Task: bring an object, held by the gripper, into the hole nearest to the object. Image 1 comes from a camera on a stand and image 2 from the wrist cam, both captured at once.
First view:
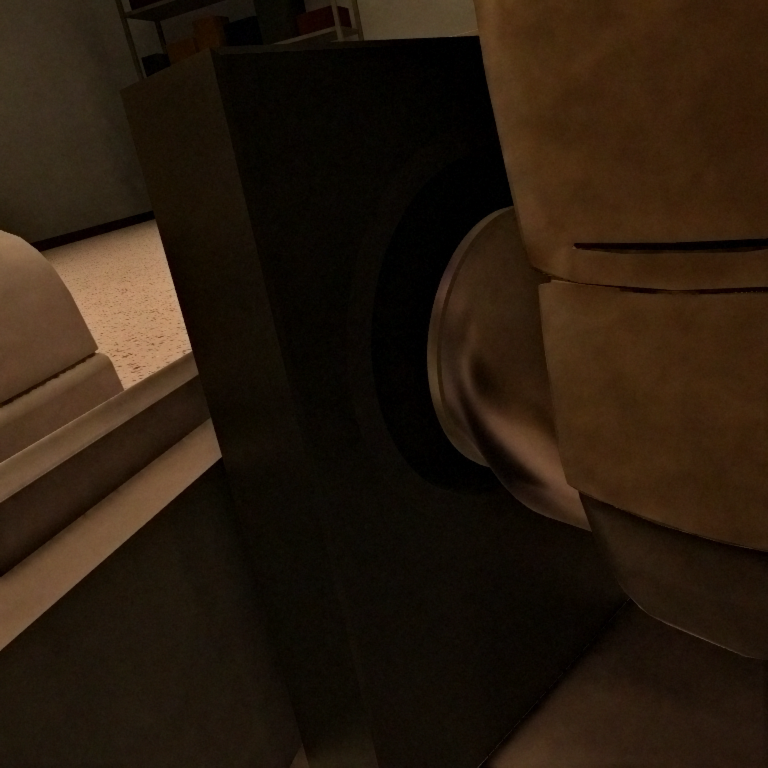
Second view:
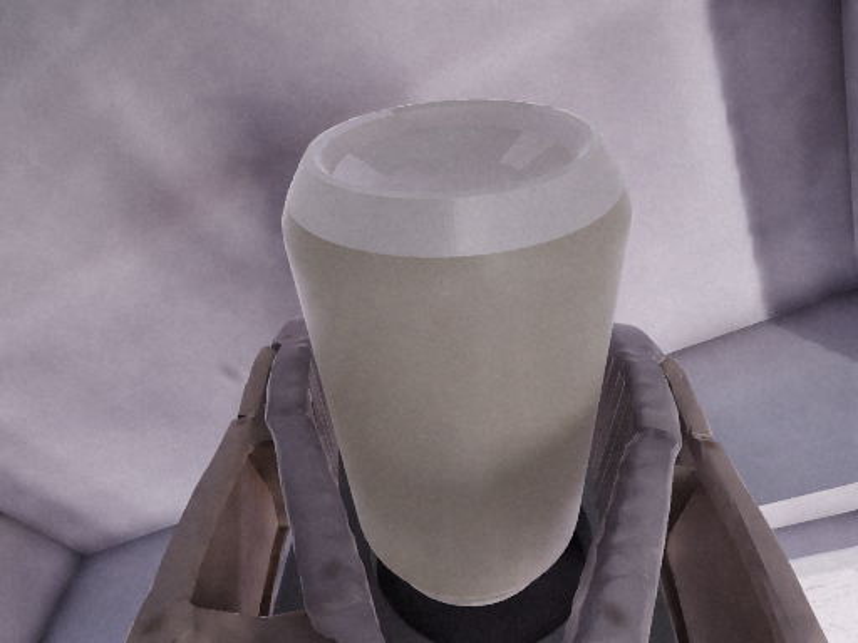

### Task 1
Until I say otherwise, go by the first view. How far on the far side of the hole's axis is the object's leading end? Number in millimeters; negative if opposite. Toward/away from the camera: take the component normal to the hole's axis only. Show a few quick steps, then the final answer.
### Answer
The first view: leading end at (512, 338), hole at (496, 329)
The second view: leading end at (467, 519), hole at (479, 530)
Let g be the gap along the axis, d the offset away from the first view's camera, and s the offset downward in the first view
s ≈ 1.7 mm
In the first view it looks 3.5 mm out along the axis: 0.8 g + 0.61 d = 3.5
In the second view it looks -3.7 mm across the axis (right is positive): -0.94 d + 0.34 s = -3.7
Solving: g = 0.9 mm, d = 4.6 mm
Answer: 4.6
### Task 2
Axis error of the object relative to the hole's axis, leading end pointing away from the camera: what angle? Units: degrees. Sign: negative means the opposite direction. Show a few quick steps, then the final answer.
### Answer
If it were straight, the object would be seen about 54° from end-on
It's seen about 55° from end-on
Its back end leans 55 - 54 = 1° farther from the camera, so its leading end points closer to the camera
Answer: -1
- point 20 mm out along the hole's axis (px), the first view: (583, 336)
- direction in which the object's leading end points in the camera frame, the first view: [-0.69, -0.15, 0.71]
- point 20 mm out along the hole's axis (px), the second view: (478, 494)
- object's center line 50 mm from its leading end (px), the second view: (462, 412)
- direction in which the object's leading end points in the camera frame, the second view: [0.07, 0.80, 0.60]
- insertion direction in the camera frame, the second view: [0.07, 0.78, 0.62]
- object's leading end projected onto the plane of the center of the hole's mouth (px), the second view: (467, 521)
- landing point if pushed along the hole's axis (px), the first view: (508, 338)
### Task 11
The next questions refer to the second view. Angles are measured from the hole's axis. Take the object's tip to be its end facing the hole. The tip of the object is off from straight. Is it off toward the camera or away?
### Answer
toward
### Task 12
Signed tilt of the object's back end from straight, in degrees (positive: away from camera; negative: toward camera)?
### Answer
+2°
